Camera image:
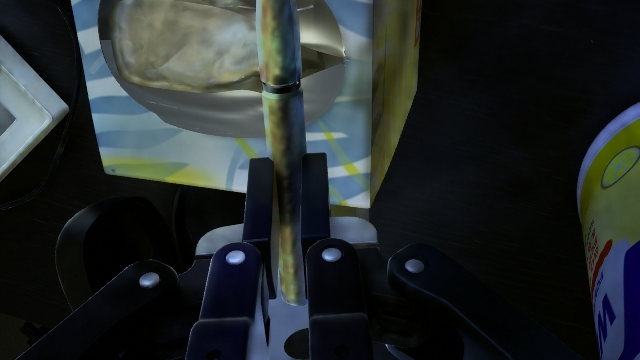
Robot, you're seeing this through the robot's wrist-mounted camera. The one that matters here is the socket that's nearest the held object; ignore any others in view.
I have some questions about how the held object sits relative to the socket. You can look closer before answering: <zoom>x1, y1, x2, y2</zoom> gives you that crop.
<zoom>220, 170, 410, 360</zoom>
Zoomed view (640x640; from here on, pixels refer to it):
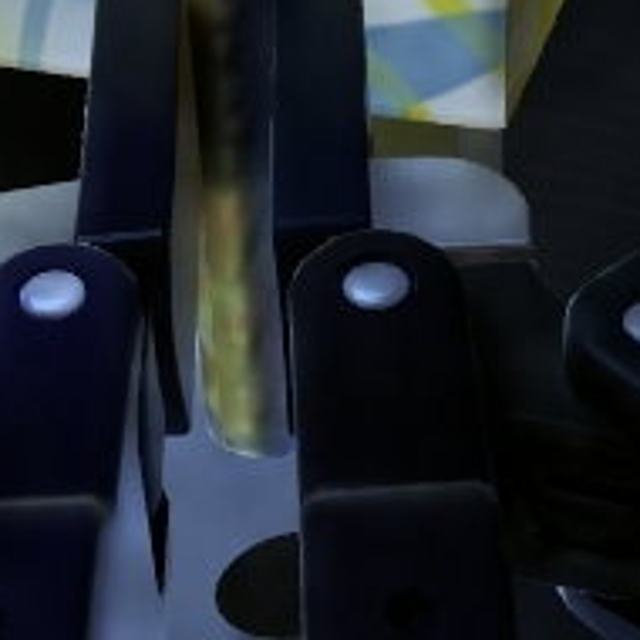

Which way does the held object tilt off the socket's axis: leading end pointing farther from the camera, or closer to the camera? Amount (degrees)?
farther, 7.1 degrees

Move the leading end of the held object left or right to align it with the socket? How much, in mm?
left, 0.5 mm

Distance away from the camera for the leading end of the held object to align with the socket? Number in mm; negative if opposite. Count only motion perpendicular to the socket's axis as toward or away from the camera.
-2.7

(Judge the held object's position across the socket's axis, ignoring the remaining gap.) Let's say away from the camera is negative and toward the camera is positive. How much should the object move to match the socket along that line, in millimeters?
+2.7 mm

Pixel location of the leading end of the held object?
x=264, y=426

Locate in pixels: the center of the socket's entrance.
x=294, y=582

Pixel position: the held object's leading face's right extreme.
x=321, y=417

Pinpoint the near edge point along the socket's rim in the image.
x=306, y=634

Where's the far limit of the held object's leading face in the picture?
x=256, y=389

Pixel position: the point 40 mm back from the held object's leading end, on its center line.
x=236, y=75

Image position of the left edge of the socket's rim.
x=215, y=601

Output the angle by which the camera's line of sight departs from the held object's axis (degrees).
49.1 degrees

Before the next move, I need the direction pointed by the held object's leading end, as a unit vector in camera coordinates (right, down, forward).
[0.04, 0.86, 0.52]

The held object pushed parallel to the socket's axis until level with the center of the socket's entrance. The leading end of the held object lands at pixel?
x=295, y=564

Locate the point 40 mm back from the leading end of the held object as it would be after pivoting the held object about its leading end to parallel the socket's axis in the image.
x=182, y=58
